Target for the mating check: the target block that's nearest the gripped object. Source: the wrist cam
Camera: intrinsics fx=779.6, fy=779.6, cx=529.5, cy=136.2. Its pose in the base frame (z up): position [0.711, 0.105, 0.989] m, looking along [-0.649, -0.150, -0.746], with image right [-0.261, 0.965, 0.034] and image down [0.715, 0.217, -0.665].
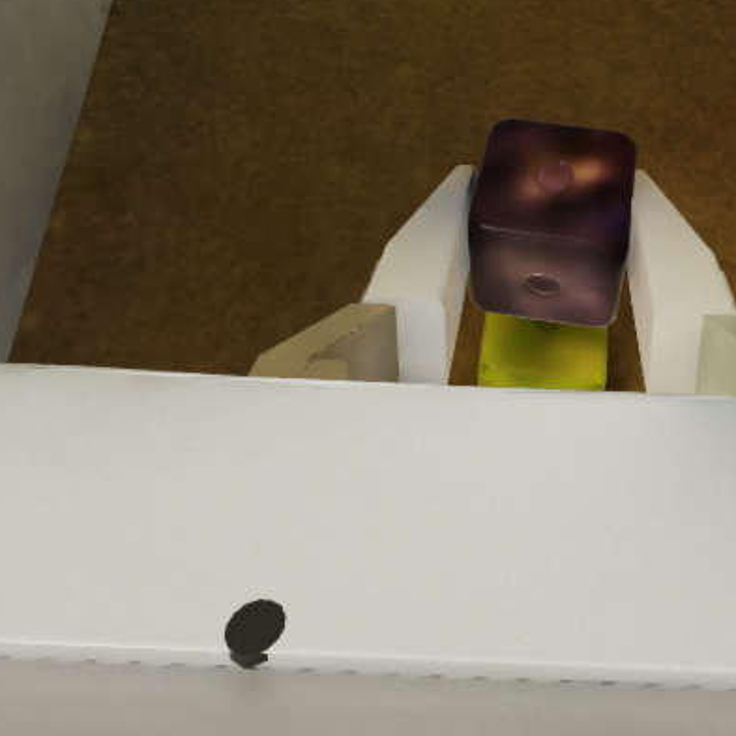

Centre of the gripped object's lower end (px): [550, 263]
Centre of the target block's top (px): [545, 317]
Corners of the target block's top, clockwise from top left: [494, 261], [606, 272], [603, 379], [479, 367]
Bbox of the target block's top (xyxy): [479, 261, 606, 379]
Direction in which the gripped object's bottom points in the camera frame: [-0.01, 0.67, 0.74]
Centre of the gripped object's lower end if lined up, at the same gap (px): [551, 264]
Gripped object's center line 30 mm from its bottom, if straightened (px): [557, 192]
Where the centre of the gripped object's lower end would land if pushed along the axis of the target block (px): [544, 317]

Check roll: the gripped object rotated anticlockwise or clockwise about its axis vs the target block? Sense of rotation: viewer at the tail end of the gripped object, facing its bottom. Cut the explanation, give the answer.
Clockwise

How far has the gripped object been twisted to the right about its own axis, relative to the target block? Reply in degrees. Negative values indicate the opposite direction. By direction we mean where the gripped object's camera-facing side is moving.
-3.7

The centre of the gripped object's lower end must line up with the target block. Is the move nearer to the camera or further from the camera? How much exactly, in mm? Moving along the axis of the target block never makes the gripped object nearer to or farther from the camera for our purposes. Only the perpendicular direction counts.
Nearer, 0.2 mm

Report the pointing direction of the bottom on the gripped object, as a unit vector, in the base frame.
[0.00, 0.02, -1.00]

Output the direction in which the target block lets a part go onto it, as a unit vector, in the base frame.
[0.00, 0.00, -1.00]

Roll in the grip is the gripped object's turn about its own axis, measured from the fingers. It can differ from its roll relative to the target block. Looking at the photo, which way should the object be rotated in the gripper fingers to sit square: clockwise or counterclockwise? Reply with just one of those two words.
counterclockwise

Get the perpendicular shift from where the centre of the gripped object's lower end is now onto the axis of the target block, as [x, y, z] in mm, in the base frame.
[0.1, 0.3, 0.0]

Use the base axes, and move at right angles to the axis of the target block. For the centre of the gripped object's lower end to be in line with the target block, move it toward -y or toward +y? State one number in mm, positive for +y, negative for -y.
+0.3

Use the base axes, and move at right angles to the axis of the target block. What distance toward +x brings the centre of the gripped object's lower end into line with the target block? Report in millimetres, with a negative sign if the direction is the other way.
+0.1
